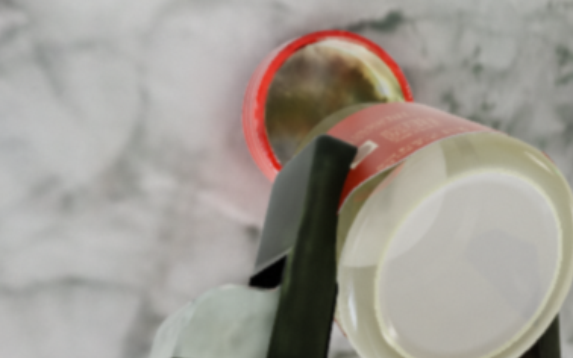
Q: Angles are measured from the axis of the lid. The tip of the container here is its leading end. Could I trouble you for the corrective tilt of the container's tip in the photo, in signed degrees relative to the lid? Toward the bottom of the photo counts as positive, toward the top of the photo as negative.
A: +12°

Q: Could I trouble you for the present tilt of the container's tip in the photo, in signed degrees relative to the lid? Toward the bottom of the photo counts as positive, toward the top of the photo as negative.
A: -12°

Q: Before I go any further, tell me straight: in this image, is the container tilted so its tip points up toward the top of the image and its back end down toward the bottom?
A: Yes

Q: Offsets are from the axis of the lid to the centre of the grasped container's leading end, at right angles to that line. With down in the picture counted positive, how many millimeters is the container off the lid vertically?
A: 16.6 mm

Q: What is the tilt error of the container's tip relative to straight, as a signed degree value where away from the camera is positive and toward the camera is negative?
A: +6°

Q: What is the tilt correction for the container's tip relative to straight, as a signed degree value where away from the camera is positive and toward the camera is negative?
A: -6°

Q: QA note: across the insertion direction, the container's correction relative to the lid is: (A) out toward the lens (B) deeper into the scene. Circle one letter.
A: A

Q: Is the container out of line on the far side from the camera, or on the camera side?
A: On the far side from the camera, 1.5 mm.
